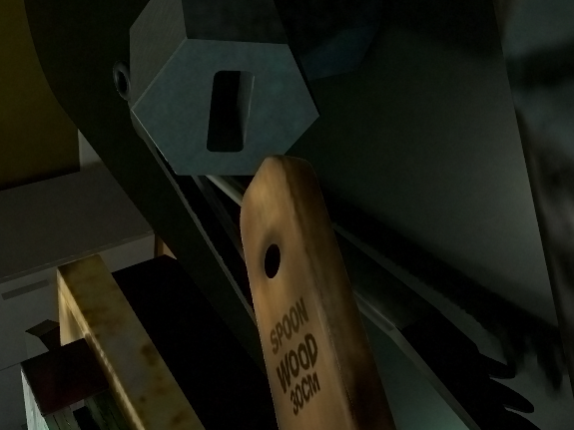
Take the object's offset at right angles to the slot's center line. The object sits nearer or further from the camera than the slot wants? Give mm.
Nearer, 5 mm.
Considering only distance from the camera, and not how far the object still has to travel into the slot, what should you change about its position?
Move it farther from the camera
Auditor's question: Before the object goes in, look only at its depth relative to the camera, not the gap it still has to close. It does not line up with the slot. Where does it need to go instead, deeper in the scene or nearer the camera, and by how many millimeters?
Deeper in the scene, 5 mm
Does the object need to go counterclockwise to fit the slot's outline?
Yes
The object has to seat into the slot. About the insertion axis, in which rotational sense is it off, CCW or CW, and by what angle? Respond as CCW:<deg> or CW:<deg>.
CW:15
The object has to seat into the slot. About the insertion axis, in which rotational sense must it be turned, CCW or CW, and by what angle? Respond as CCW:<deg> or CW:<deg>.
CCW:15
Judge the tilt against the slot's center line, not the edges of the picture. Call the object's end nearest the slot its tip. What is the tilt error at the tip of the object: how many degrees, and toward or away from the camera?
7° toward the camera
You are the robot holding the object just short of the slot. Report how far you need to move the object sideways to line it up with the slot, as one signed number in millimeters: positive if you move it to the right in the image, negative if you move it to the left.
-5 mm
